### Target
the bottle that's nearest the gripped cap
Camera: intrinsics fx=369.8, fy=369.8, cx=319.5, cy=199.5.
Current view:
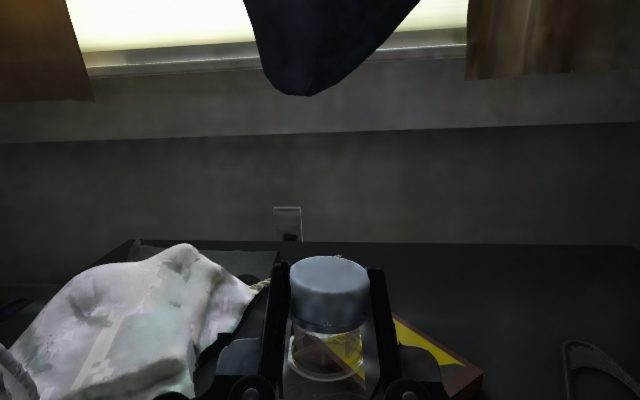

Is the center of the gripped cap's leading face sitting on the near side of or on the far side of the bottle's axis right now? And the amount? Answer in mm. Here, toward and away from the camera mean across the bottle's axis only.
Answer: far side, 1.5 mm
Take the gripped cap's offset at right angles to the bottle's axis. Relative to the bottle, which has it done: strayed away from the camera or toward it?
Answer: away
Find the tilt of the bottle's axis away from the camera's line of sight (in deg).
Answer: 55°
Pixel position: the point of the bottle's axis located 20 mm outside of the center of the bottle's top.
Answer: [323, 264]
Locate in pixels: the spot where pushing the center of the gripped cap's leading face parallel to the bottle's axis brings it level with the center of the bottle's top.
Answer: [326, 314]
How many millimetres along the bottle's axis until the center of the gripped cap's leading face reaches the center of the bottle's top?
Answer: 2.1 mm
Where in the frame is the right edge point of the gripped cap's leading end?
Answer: [367, 310]
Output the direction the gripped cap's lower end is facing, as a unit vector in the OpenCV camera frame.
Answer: [-0.06, 0.96, 0.28]
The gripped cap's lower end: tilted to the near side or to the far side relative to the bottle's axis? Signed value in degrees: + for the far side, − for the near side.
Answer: -1
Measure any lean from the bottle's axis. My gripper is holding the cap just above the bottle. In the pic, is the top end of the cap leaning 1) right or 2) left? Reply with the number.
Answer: 1
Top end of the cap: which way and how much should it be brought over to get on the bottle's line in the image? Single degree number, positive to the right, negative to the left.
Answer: -6°
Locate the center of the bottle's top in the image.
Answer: [325, 316]
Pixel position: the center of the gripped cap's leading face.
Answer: [326, 308]
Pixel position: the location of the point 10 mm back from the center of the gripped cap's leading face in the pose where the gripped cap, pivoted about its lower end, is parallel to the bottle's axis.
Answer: [325, 283]
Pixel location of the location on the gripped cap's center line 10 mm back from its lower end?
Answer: [328, 283]
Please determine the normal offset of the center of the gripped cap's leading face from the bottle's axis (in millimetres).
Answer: 1.5 mm
